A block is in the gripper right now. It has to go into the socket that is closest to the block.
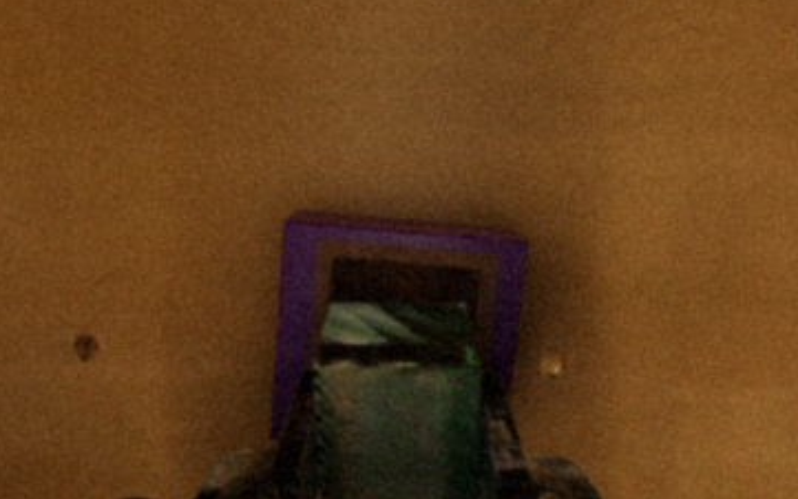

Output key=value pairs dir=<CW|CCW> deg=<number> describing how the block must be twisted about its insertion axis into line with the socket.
dir=CW deg=5.8
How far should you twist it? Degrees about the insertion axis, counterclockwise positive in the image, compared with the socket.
-5.8
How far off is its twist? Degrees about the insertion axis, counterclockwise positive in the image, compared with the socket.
+5.8
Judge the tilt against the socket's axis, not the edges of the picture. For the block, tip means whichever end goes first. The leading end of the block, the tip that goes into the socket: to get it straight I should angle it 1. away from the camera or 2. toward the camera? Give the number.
1
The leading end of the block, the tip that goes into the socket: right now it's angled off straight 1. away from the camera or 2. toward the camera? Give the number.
2
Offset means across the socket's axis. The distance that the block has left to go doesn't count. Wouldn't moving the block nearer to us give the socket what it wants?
Yes
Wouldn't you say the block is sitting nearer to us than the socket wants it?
No
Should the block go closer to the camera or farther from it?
Closer
